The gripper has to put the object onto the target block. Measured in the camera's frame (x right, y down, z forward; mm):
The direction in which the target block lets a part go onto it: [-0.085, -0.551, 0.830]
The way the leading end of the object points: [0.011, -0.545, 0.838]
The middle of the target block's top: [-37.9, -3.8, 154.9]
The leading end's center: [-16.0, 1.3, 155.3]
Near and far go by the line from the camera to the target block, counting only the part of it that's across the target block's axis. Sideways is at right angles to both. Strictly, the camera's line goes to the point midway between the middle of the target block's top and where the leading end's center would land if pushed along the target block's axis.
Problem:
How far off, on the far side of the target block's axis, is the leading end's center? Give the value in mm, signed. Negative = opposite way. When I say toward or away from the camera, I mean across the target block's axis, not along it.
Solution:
0.5

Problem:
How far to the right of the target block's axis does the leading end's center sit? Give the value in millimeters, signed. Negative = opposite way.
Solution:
22.0

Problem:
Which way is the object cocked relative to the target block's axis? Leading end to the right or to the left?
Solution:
right
